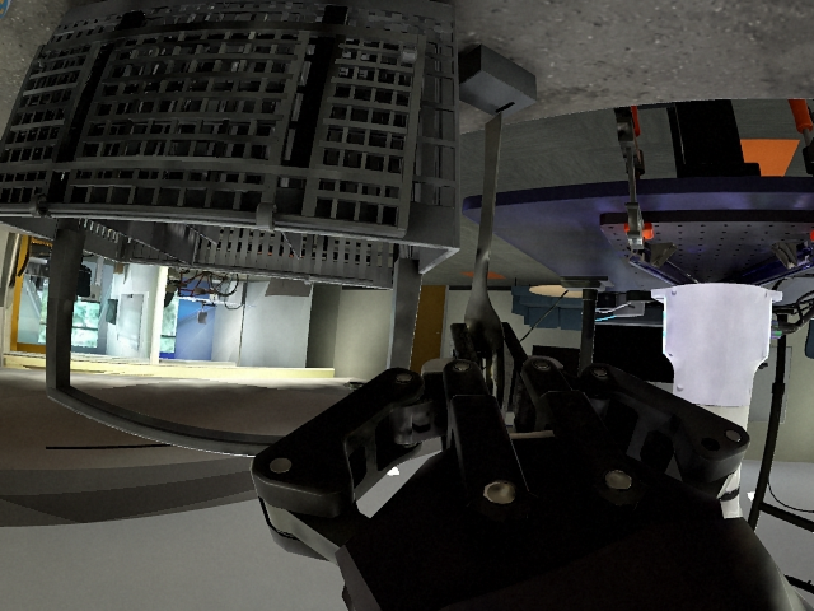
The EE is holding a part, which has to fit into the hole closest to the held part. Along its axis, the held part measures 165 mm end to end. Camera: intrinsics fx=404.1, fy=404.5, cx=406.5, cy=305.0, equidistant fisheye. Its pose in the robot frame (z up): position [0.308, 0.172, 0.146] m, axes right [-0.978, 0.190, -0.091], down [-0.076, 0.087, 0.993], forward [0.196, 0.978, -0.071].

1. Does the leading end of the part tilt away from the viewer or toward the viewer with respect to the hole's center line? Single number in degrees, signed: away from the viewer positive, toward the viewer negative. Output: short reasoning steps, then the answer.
If it were straight, the part would be seen about 59° from end-on
It's seen about 41° from end-on
Its back end leans 59 - 41 = 18° toward the viewer, so its leading end points away from the viewer
So: +18
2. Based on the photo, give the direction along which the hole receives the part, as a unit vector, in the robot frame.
[0.00, 0.00, -1.00]
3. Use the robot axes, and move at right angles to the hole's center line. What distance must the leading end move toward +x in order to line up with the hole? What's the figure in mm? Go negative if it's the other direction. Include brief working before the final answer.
Move to the right ≈ 6.0 mm, along [-1.00, -0.01, 0.00]
Move away from the viewer ≈ -6.0 mm, along [-0.01, 1.00, 0.00]
x: 6.0 × -1.0 + -6.0 × -0.01 = -5.9 mm
So: -5.9
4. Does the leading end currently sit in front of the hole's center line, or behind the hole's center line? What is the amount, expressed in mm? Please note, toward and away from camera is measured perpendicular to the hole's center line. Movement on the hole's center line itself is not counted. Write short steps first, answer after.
Leading end at (494, 118), hole at (504, 107)
Gap along the axis ≈ 3.9 mm
Pushed straight in, it lands at (494, 112)
Its miss has a component of 5.6 px away from the viewer
Scale that way ≈ 0.92 px/mm
Offset = 5.6 / 0.92 = 6.1 mm
So: Behind, 6.1 mm
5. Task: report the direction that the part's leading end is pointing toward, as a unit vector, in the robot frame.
[0.01, 0.31, -0.95]
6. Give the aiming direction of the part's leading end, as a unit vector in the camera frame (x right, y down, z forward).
[0.14, -0.92, 0.37]
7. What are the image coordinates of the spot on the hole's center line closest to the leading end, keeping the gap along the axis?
(504, 113)
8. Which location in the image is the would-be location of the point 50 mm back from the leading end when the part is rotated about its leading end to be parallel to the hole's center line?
(491, 199)
